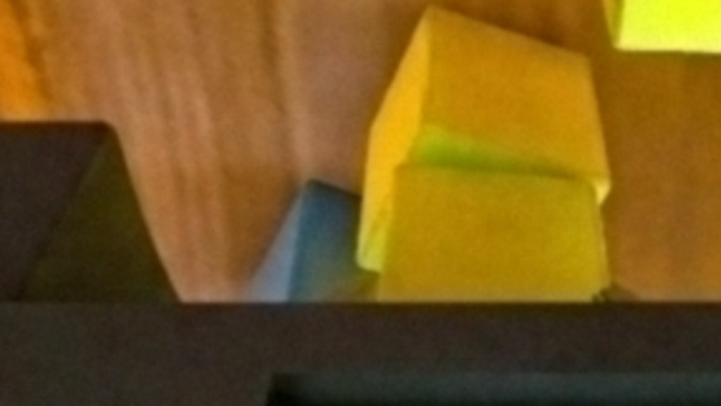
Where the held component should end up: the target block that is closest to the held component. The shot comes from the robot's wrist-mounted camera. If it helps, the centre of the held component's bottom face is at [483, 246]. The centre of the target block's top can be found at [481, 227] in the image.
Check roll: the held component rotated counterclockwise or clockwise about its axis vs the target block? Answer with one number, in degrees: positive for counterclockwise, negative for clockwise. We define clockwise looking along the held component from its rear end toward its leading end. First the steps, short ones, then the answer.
Across its leading end, its midline runs from [384, 237] to [581, 256]
Matched to the target block, that would run from [390, 218] to [573, 273]
So it's rolled about 15° counterclockwise
Final answer: 15
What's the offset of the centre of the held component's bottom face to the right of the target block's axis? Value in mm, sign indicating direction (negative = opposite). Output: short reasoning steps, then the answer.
Leading end at [483, 246], target block at [481, 227]
Gap along the axis ≈ 1.1 mm
Pushed straight on, it lands at [483, 240]
Its miss has a component of 1.2 px right
Scale that way ≈ 6.82 px/mm
Offset = 1.2 / 6.82 = 0.2 mm
Final answer: 0.2
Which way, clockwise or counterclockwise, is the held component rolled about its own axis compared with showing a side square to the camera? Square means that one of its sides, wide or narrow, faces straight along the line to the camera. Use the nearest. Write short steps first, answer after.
Across its leading end, its midline runs from [384, 237] to [581, 256]
Square to the camera, that would run from [384, 247] to [582, 246]
So it's rolled about 8° clockwise
Final answer: Clockwise
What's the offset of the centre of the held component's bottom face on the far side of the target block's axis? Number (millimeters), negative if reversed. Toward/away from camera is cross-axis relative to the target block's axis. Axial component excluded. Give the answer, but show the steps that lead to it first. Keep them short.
Leading end at [483, 246], target block at [481, 227]
Gap along the axis ≈ 1.1 mm
Pushed straight on, it lands at [483, 240]
Its miss has a component of 13.4 px to the far side
Scale that way ≈ 5.09 px/mm
Offset = 13.4 / 5.09 = 2.6 mm
Final answer: 2.6
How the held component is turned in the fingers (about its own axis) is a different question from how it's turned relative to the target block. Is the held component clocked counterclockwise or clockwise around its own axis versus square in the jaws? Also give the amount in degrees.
Clockwise, 8°
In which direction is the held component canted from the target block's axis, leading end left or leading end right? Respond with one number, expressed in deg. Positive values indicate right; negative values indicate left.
1
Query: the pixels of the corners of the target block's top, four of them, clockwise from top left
[422, 124], [616, 184], [534, 321], [352, 268]
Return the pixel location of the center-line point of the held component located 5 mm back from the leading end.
[483, 275]
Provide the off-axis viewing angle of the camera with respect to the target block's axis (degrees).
46°
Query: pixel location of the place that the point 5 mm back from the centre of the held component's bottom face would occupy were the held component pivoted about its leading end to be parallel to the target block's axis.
[483, 274]
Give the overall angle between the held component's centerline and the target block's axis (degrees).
1°
